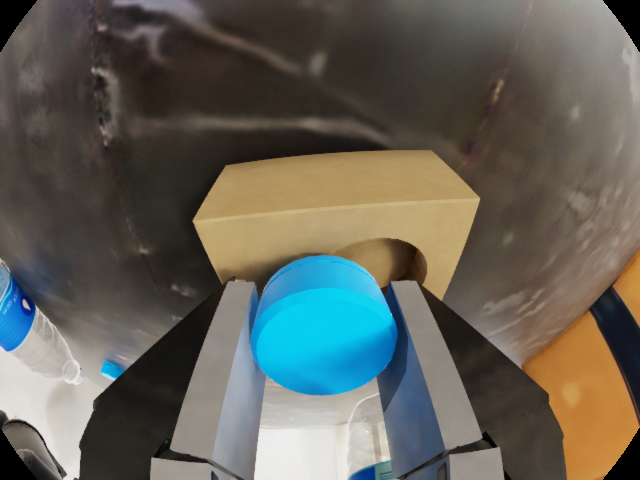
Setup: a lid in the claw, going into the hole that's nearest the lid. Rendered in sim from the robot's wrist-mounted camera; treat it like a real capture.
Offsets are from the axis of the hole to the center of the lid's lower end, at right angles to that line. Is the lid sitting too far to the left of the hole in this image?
Yes

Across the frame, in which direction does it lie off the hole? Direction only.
left

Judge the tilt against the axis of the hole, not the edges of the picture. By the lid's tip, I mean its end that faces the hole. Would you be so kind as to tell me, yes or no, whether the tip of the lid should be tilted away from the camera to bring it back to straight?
No

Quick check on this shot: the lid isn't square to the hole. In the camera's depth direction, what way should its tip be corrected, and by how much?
Toward the camera, 21°

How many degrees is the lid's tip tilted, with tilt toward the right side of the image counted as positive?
-3°
